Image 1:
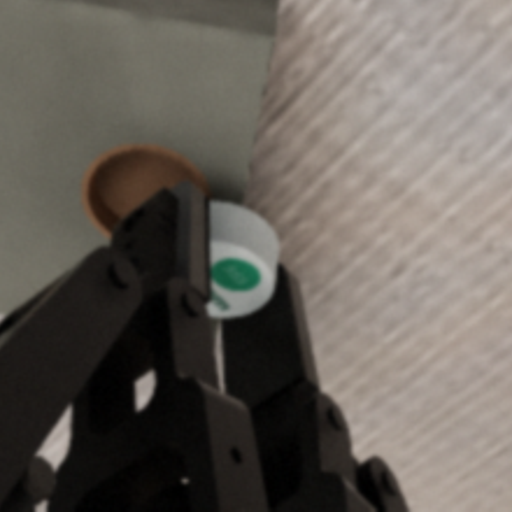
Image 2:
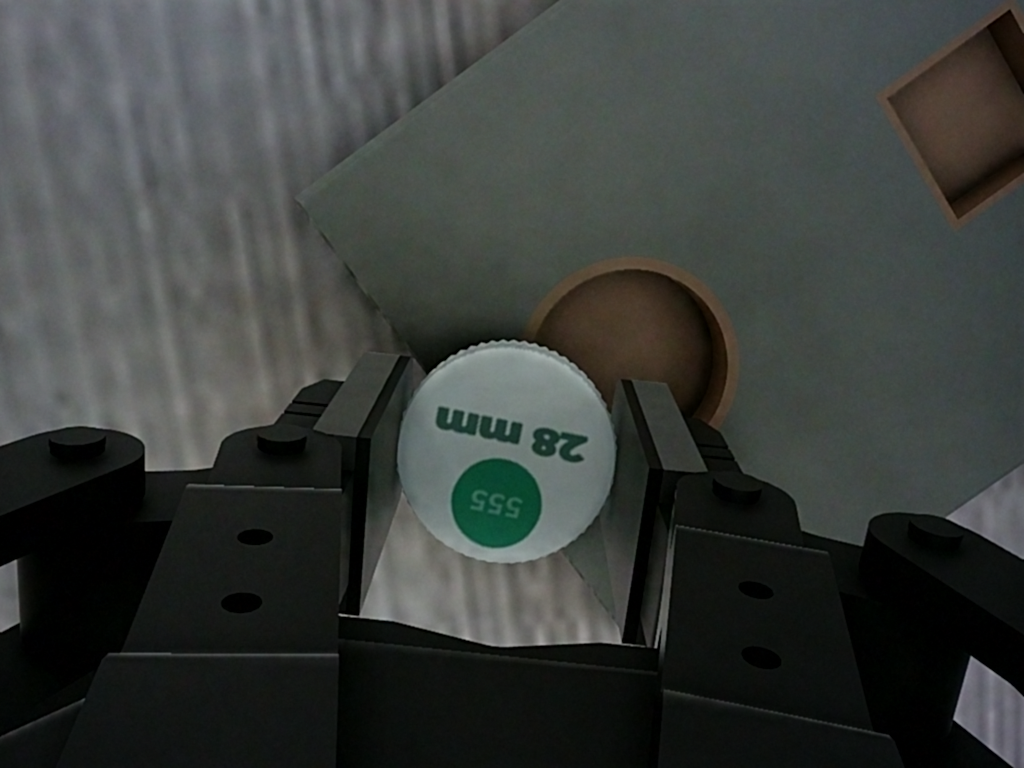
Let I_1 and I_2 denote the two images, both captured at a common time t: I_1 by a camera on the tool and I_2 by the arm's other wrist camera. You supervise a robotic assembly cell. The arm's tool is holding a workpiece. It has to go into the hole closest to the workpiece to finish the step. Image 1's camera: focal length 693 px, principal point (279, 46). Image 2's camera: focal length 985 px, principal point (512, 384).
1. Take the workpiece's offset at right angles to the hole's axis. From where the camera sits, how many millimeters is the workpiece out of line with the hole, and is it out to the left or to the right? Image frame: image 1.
22 mm, to the right
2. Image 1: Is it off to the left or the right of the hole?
right
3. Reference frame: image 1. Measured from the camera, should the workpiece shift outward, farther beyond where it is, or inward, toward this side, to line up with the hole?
Inward
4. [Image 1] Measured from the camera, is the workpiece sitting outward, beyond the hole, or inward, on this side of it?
Outward
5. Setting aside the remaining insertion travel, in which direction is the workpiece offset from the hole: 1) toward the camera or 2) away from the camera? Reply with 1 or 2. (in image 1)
2
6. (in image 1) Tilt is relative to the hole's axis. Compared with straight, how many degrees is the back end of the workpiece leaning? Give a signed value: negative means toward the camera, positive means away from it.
+11°
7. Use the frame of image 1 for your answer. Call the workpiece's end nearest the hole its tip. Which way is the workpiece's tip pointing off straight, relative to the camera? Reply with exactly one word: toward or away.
toward
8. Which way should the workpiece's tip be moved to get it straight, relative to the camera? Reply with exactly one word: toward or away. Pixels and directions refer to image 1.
away
